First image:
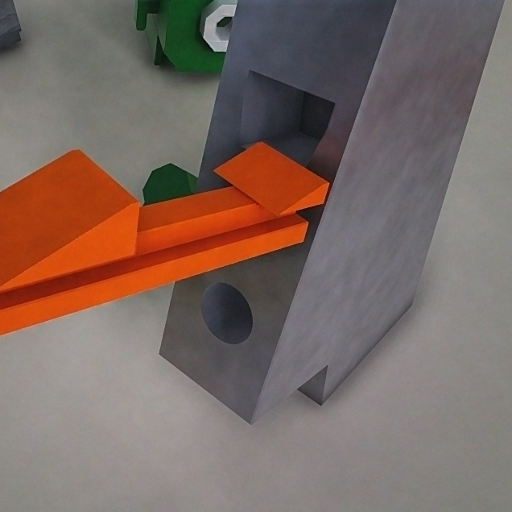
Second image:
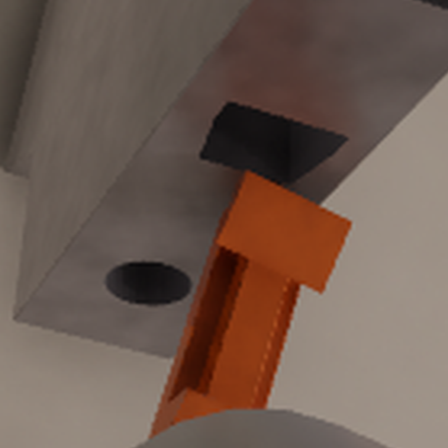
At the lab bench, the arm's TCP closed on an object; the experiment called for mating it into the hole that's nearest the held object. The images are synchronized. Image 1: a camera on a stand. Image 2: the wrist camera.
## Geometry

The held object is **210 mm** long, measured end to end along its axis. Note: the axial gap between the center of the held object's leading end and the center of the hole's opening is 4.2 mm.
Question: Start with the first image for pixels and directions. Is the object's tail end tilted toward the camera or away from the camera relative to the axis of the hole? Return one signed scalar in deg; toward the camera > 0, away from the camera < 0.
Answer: -13

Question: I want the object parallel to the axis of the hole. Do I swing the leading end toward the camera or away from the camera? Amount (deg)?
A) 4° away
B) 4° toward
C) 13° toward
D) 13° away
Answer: D

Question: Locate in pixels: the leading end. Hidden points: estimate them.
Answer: x=286, y=193

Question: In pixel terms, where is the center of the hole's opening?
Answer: x=279, y=124

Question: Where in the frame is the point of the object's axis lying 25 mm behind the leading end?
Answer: x=191, y=217

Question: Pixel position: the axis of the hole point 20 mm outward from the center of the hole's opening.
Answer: x=222, y=136

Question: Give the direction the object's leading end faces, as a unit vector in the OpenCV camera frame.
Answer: [0.82, -0.23, 0.53]

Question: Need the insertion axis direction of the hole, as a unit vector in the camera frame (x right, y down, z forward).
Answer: [0.67, -0.27, 0.70]

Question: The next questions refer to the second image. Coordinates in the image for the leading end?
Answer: x=280, y=214

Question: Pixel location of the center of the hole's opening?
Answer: x=266, y=146

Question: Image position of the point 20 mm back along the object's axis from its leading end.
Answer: x=251, y=311

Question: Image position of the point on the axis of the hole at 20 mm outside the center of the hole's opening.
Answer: x=264, y=248

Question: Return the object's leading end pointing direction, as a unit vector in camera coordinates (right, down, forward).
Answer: [0.29, -0.81, 0.51]

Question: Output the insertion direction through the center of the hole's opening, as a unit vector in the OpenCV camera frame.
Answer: [0.06, -0.85, 0.53]

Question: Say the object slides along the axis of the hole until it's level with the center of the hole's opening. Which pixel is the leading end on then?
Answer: x=280, y=194

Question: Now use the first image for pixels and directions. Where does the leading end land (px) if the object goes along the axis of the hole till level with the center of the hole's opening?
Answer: x=296, y=189
